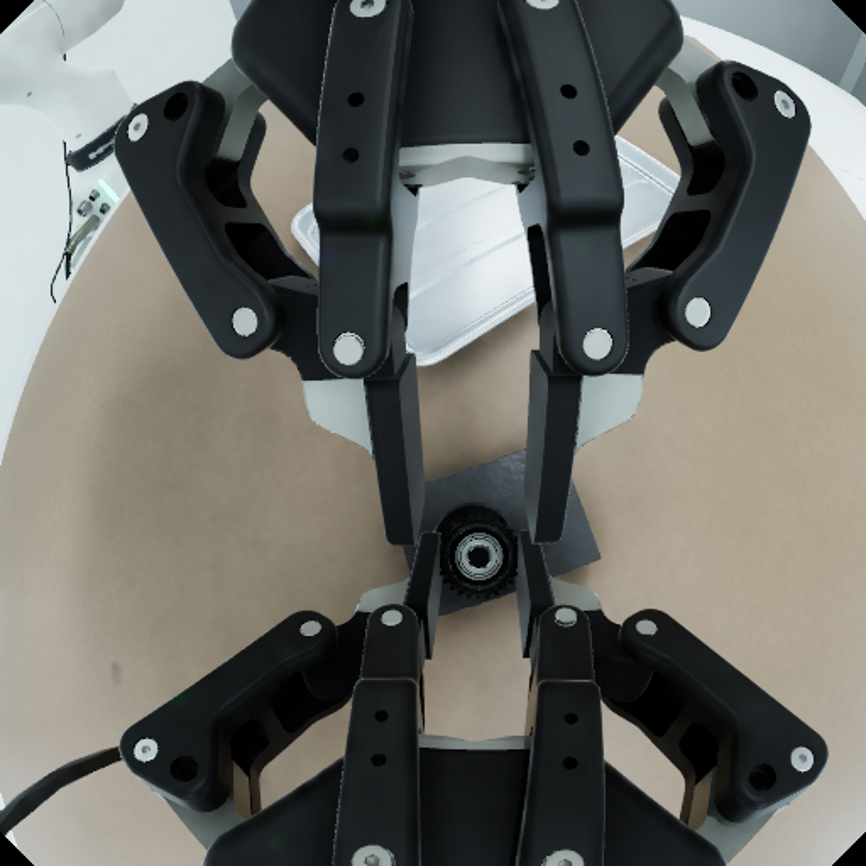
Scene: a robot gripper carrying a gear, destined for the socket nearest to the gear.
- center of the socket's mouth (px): (473, 543)
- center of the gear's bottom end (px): (479, 557)
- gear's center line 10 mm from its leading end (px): (479, 556)
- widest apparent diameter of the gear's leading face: 81 px
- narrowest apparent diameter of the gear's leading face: 79 px
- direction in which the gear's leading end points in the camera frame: [0.11, 0.33, 0.94]
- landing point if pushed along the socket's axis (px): (478, 557)
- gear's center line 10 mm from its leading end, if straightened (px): (479, 556)

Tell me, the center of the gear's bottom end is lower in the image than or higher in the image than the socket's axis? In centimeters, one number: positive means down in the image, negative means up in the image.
0.5

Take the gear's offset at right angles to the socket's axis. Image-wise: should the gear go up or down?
Up

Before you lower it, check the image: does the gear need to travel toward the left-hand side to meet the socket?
Yes

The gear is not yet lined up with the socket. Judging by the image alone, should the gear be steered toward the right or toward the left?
Toward the left
